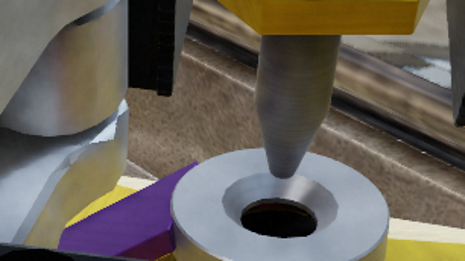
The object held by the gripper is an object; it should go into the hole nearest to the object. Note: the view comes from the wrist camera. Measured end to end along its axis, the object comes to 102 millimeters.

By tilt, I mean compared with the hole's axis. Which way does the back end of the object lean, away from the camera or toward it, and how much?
Toward the camera, 10 degrees.
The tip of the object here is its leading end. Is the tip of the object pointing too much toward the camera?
No
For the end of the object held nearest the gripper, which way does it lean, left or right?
right
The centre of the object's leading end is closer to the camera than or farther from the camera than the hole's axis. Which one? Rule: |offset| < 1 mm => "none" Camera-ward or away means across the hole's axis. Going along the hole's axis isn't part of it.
farther
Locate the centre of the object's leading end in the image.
(282, 169)
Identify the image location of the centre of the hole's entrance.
(279, 203)
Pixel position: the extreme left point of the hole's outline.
(226, 199)
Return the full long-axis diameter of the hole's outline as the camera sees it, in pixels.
107 px
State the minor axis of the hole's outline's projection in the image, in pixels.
60 px
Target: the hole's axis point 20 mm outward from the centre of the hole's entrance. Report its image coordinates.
(288, 73)
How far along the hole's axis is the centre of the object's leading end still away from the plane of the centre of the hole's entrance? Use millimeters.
4 mm
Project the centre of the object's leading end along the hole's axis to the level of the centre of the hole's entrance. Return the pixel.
(280, 197)
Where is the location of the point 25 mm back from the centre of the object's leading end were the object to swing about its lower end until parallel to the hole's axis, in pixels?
(293, 2)
